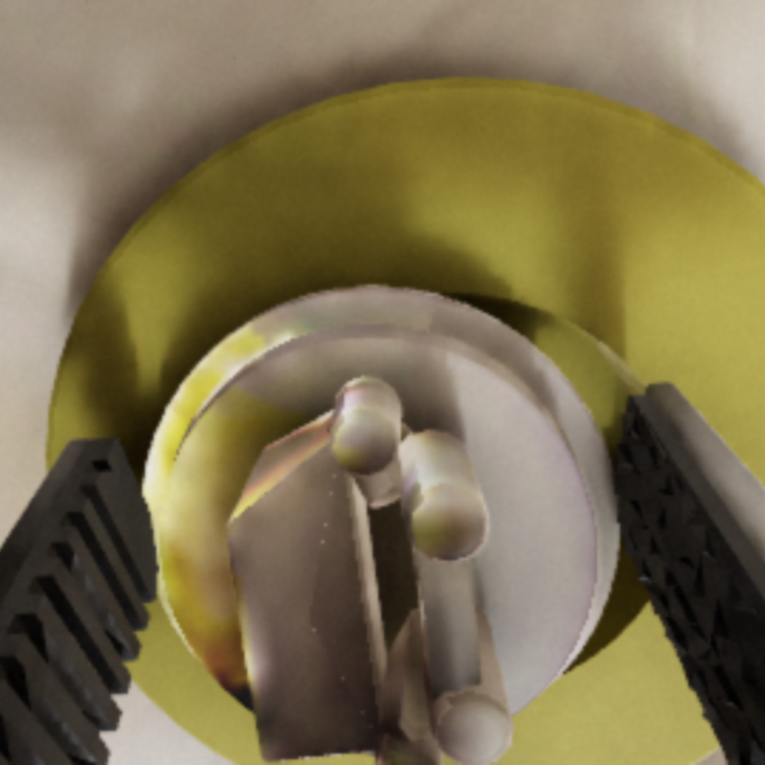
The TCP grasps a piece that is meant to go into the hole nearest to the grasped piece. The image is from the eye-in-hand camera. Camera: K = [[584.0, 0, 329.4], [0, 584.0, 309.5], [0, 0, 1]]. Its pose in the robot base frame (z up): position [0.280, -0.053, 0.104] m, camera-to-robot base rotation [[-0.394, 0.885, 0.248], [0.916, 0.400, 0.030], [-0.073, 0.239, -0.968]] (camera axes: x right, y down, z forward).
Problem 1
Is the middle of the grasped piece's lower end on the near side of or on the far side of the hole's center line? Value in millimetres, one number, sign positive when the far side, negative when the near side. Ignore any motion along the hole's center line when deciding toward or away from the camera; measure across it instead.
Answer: -4.7
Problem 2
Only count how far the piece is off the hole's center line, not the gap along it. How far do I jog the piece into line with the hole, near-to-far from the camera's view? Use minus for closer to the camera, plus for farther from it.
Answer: +4.7 mm
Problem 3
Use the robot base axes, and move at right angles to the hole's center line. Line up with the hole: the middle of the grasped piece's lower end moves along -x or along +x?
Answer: -x
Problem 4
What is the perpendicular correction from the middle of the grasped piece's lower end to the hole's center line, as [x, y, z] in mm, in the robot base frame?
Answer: [-1.3, 11.5, 0.0]
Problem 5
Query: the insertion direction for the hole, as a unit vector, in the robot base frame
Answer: [0.00, 0.00, -1.00]
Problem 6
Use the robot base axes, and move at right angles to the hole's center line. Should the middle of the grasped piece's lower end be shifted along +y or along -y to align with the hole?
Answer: +y
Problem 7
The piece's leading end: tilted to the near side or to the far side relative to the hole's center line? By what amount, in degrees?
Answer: Far side, 8.2°
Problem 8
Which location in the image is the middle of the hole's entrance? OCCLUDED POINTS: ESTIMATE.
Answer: [442, 515]
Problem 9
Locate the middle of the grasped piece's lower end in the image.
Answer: [372, 512]
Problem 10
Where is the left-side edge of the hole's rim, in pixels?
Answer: [221, 529]
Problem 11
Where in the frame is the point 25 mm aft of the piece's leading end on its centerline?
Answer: [368, 616]
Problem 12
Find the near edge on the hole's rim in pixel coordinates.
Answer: [423, 294]
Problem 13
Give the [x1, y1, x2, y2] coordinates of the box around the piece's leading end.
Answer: [153, 287, 607, 722]
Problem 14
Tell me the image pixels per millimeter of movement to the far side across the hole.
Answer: 5.7
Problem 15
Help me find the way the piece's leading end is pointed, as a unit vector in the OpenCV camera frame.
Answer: [0.09, -0.10, 0.99]
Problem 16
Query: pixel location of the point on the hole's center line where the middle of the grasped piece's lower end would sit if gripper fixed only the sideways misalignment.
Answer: [446, 535]
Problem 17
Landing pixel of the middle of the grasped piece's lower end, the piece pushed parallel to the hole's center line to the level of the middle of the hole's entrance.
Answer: [372, 493]
